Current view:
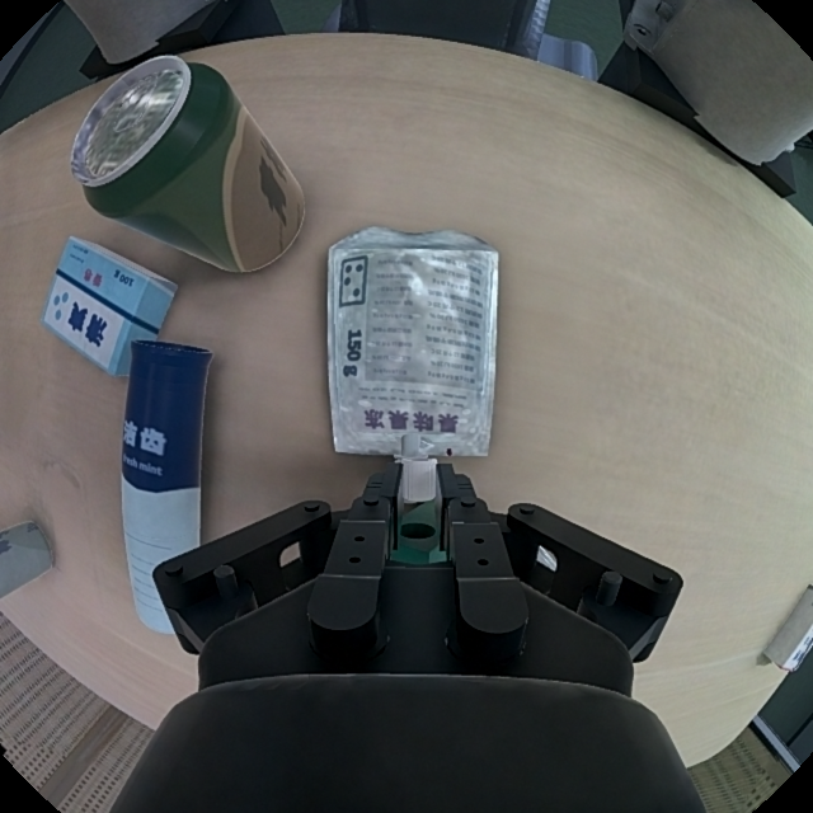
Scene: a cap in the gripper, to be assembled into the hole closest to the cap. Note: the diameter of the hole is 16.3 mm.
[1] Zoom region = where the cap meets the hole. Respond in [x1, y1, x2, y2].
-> [360, 430, 490, 560]
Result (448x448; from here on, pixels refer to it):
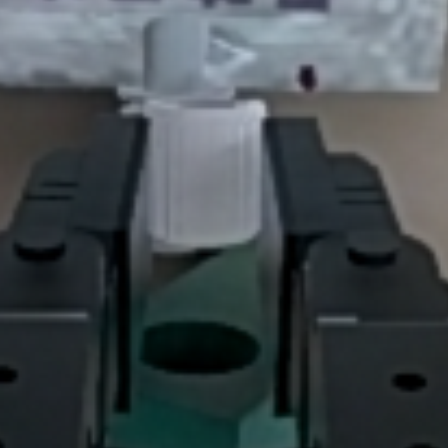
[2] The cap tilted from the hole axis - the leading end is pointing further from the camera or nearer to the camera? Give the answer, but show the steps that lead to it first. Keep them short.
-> Leading end at (203, 238)
10 mm back along its center line: (204, 159)
If it were straight, that would be at (206, 162)
The difference has a component of 4.0 px further from the camera
At about 2.38 px/mm, that's 4.0 / 2.38 = 1.7 mm
Its back end leans asin(1.7 / 10) = 10° that way, so its leading end points nearer to the camera
Answer: nearer
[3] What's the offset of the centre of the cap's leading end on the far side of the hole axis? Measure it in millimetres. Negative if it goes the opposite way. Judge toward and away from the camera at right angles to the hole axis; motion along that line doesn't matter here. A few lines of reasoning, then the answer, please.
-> Leading end at (203, 238), hole at (196, 346)
Gap along the axis ≈ 13.5 mm
Pushed straight in, it lands at (199, 334)
Its miss has a component of 11.8 px further from the camera
Scale that way ≈ 3.33 px/mm
Offset = 11.8 / 3.33 = 3.5 mm
Answer: +3.5
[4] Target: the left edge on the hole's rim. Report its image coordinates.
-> (130, 343)
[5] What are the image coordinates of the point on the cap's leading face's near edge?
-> (202, 249)
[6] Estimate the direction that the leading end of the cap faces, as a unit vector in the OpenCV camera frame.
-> [-0.01, 1.00, -0.06]
